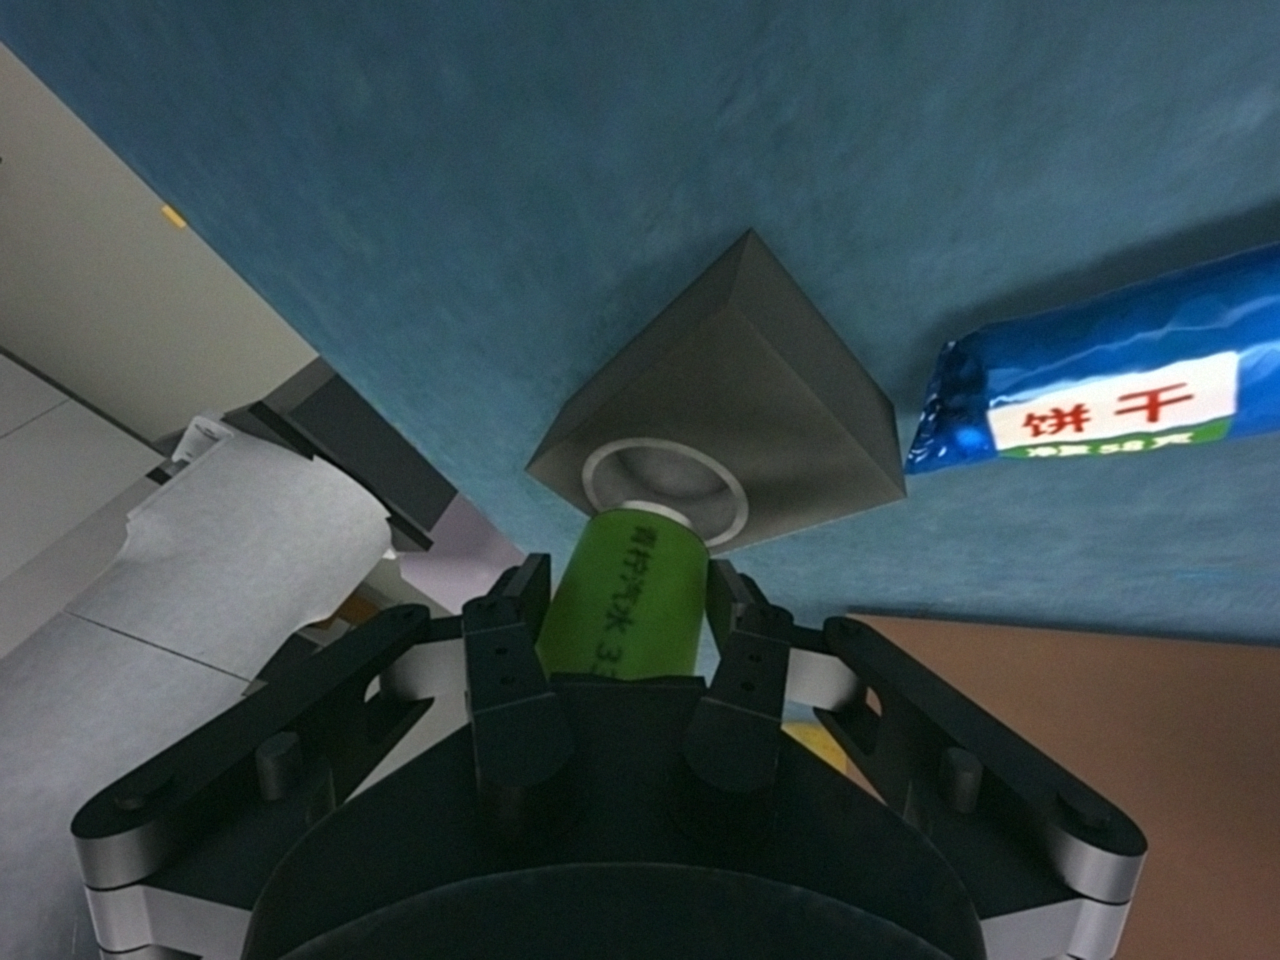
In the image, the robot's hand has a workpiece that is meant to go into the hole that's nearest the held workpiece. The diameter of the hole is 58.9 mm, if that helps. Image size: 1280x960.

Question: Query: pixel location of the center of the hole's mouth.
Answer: [661, 500]
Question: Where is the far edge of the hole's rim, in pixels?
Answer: [650, 537]
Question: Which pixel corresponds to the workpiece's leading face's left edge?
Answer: [593, 522]
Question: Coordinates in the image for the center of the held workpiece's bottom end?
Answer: [648, 539]
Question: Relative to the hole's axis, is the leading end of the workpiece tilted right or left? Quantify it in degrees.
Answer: 1° left
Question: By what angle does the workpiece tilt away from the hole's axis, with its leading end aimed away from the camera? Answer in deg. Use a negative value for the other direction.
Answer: +5
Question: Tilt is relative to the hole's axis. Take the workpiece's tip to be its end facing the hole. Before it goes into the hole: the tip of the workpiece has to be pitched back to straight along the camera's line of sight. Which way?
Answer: Toward the lens
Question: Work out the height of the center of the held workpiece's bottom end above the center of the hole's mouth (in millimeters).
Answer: 6
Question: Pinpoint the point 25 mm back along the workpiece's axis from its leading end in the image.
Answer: [634, 590]
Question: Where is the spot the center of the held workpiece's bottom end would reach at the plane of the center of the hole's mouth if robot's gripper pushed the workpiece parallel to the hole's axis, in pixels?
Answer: [652, 527]
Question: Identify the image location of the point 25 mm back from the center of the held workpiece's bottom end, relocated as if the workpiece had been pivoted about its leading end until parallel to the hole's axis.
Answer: [632, 592]
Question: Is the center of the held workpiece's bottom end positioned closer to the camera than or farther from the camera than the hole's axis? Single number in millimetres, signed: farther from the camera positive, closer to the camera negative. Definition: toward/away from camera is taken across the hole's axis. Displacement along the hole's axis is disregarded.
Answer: +21
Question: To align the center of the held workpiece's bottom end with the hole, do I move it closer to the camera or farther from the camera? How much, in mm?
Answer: 21 mm closer
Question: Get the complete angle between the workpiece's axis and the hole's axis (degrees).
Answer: 5
